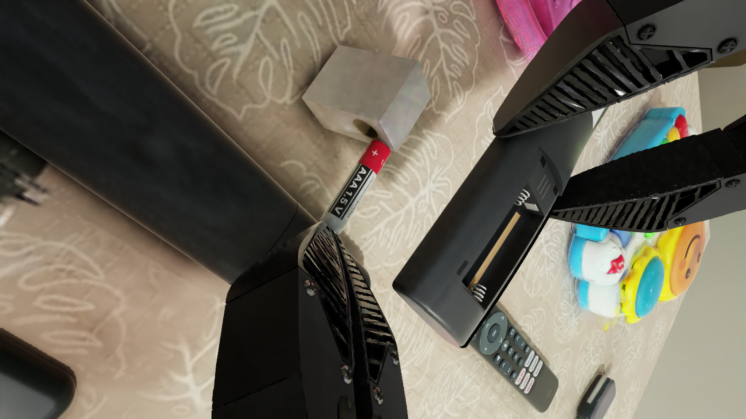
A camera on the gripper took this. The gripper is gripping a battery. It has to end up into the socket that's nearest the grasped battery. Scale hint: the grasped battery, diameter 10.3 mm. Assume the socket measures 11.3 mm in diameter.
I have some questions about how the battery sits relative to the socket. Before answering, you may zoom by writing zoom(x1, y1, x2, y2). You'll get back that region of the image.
zoom(320, 100, 450, 230)
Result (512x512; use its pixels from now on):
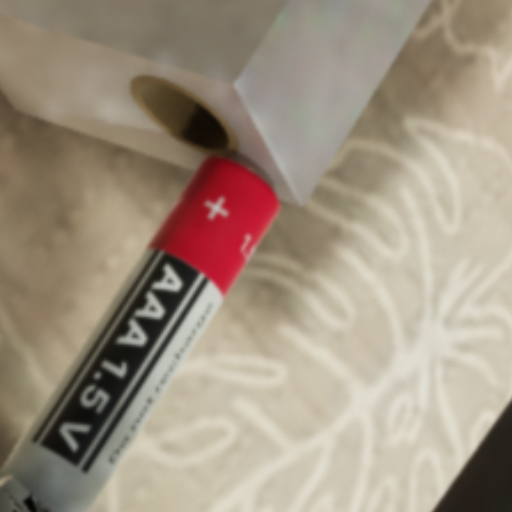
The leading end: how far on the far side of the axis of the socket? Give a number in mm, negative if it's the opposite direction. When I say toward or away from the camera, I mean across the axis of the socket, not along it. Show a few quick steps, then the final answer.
Leading end at (247, 174), socket at (184, 117)
Gap along the axis ≈ 0.3 mm
Pushed straight in, it lands at (249, 172)
Its miss has a component of 10.0 px to the far side
Scale that way ≈ 3.32 px/mm
Offset = 10.0 / 3.32 = 3.0 mm
=> +3.0
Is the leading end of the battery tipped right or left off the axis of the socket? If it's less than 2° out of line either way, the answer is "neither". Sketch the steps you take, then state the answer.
Leading end at (247, 174)
30 mm back along its center line: (106, 395)
If it were straight, that would be at (107, 396)
The difference has a component of 1.3 px left
At about 9.29 px/mm, that's 1.3 / 9.29 = 0.1 mm
Its tail end leans asin(0.1 / 30) = 0° that way
=> neither
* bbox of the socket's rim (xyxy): [140, 83, 229, 149]
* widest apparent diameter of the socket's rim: 104 px
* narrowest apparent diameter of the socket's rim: 38 px
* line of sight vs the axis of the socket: 68°
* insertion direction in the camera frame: [0.51, -0.83, 0.22]
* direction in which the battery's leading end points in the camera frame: [0.51, -0.83, 0.22]
